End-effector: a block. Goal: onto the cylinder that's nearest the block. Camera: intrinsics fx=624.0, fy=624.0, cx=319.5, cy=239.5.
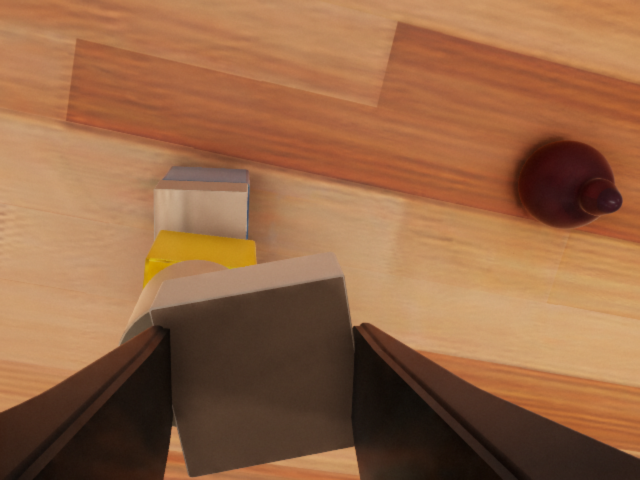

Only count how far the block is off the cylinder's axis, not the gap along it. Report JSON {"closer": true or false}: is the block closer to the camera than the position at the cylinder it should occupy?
{"closer": true}
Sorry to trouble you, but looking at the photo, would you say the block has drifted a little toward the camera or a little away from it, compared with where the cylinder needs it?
toward
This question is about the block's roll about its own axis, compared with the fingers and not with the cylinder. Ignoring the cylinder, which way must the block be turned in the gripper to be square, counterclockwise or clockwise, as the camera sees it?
It must be turned clockwise in the gripper.
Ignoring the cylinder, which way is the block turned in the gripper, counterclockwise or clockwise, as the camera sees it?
It's turned counterclockwise in the gripper.
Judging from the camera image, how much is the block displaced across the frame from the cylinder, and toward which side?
14.1 mm toward the right
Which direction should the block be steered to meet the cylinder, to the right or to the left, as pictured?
It should be steered to the left.
